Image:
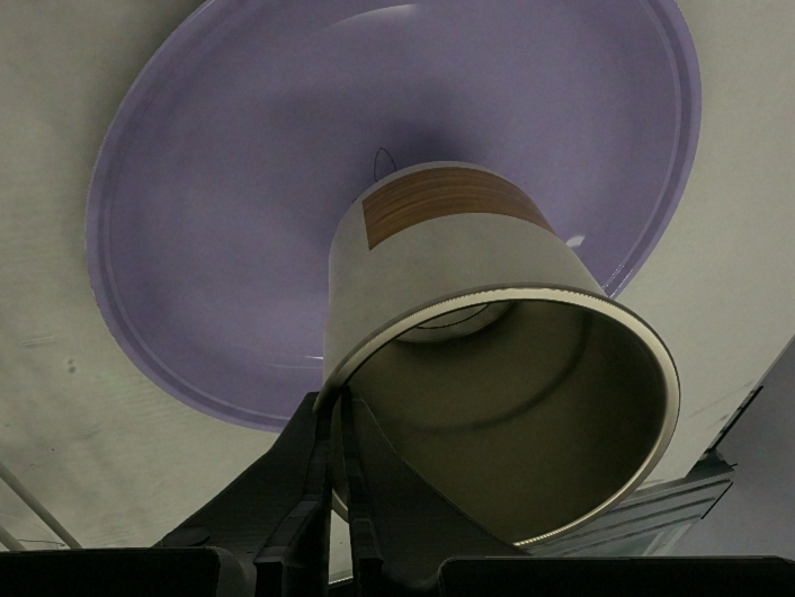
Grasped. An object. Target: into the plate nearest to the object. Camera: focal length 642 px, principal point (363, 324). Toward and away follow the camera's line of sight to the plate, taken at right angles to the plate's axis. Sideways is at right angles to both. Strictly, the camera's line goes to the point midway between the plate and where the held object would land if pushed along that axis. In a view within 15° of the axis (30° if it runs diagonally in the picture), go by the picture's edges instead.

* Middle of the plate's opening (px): (414, 253)
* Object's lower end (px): (434, 260)
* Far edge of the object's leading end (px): (470, 335)
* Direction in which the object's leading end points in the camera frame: [-0.07, -0.57, 0.82]
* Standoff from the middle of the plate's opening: 9.0 mm
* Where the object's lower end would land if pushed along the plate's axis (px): (424, 242)
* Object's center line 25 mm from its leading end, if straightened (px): (465, 317)
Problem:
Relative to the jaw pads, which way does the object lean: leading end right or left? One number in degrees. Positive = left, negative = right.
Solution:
1
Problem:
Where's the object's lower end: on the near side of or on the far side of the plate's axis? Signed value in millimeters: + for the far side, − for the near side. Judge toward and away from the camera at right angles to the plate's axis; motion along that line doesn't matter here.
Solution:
-2.3
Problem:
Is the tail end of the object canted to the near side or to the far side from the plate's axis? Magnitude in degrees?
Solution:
16° to the near side
